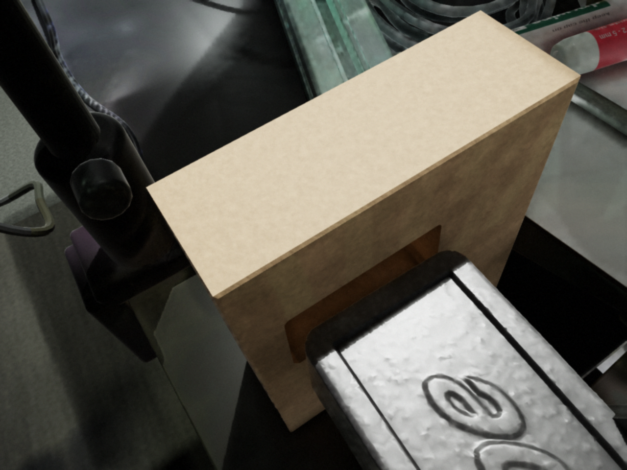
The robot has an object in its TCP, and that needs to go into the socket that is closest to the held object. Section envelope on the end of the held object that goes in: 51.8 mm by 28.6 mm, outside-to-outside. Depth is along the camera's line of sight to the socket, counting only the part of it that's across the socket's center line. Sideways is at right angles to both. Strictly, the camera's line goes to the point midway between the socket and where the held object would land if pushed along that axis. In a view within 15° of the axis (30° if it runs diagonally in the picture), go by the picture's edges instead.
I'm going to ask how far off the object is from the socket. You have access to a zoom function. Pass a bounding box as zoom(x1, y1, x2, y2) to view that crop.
zoom(170, 90, 550, 470)
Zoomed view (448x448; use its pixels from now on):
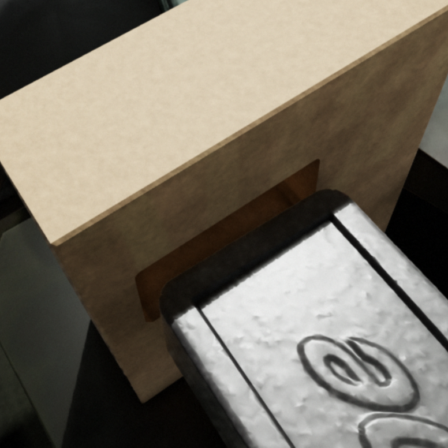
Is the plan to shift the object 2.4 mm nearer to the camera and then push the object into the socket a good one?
Yes. It's already straight, so go ahead.
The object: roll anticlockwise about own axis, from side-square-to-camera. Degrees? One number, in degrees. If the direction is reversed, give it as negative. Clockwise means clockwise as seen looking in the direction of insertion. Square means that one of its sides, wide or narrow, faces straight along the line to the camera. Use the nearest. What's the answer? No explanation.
-15
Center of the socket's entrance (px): (231, 243)
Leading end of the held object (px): (241, 257)
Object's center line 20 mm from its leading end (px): (292, 324)
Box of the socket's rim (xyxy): [129, 155, 322, 325]
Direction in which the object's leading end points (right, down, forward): [-0.52, -0.68, 0.52]
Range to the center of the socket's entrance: 15.2 cm
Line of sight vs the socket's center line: 68°
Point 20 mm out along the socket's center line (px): (284, 309)
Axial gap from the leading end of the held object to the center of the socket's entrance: 3.3 mm
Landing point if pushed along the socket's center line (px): (232, 247)
